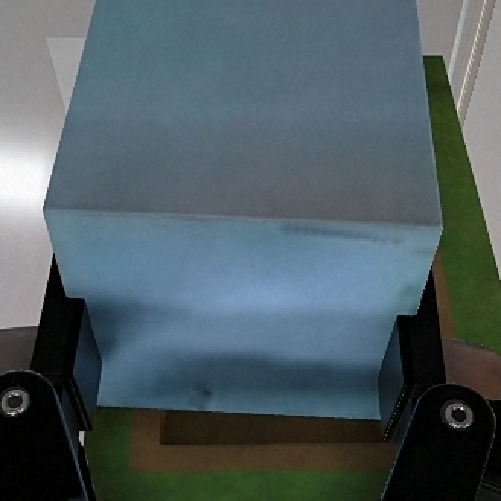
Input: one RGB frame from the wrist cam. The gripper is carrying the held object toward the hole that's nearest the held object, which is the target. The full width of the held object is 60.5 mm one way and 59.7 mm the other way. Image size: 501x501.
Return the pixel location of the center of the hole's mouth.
(296, 323)
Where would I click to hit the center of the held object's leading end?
(246, 296)
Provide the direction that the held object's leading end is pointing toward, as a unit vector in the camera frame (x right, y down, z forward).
[0.00, 0.58, 0.81]
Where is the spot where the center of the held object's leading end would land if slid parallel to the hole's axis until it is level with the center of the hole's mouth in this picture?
(246, 311)
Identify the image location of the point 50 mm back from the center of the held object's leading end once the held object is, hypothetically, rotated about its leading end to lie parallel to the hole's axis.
(250, 127)
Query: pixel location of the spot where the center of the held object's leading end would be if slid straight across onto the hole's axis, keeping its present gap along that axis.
(298, 308)
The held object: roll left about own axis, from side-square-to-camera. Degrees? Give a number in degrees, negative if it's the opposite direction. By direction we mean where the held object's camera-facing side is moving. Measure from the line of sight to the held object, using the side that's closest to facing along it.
2
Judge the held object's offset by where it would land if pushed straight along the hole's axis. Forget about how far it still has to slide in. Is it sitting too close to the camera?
No
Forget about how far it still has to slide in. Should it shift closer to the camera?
Yes
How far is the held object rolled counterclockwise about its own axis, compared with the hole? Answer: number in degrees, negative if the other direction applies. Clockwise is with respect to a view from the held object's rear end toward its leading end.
-4
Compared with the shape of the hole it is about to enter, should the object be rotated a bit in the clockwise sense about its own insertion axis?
No
